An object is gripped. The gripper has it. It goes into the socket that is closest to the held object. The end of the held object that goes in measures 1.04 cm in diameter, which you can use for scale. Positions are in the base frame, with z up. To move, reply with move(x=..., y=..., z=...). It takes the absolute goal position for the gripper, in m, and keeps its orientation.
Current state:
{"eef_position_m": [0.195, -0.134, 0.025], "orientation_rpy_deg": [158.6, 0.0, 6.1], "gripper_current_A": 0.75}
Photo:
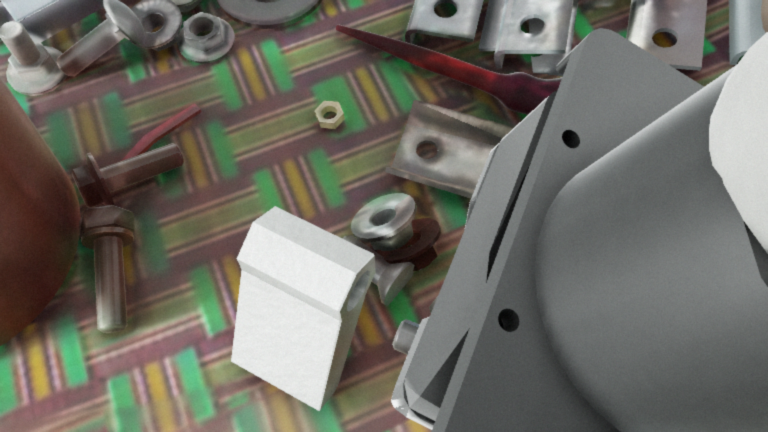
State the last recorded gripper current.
0.75 A
